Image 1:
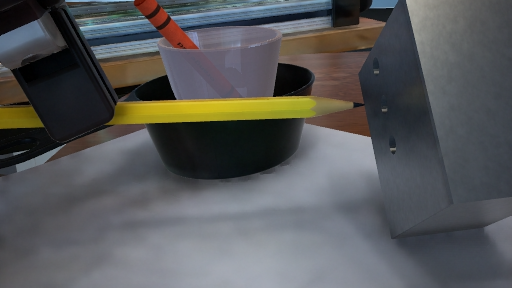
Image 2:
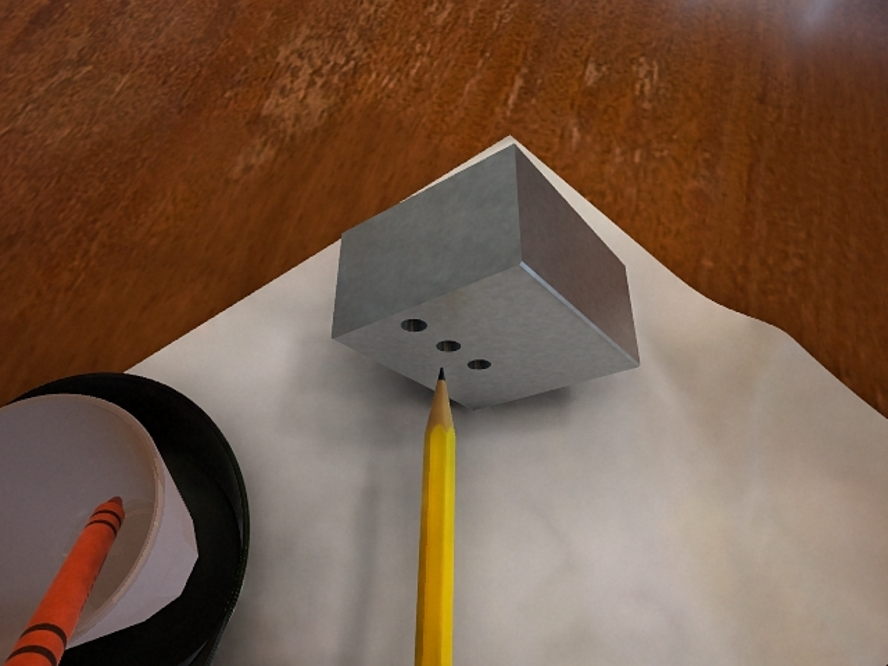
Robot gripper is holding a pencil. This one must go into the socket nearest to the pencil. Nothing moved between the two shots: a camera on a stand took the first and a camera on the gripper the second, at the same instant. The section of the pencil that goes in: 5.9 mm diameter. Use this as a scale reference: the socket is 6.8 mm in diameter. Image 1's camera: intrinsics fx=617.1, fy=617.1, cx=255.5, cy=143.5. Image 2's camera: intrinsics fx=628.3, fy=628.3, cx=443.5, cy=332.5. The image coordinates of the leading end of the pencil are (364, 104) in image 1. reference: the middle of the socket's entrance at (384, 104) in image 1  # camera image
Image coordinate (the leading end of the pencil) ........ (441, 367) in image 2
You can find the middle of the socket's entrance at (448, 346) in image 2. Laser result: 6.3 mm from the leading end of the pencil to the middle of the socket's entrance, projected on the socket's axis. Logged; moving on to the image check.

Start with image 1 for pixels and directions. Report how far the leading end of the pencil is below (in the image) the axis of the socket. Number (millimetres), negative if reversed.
-0.7

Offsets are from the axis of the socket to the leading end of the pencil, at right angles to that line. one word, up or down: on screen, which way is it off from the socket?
up

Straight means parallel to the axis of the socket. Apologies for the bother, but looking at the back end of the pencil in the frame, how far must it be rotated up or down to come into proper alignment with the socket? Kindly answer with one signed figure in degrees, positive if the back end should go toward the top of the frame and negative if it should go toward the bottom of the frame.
-3.9°

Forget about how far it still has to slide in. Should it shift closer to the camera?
Yes
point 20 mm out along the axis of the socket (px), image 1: (327, 110)
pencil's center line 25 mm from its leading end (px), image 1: (293, 107)
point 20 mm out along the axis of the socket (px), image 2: (448, 416)
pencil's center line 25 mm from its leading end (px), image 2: (439, 456)
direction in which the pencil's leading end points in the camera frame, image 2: [0.03, -0.85, 0.53]
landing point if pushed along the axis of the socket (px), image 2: (442, 345)
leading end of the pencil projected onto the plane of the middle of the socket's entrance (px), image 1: (382, 102)

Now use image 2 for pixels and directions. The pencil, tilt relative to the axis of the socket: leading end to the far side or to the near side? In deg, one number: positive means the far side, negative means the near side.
+3.7

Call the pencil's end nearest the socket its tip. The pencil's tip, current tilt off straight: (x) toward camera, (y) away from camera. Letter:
y
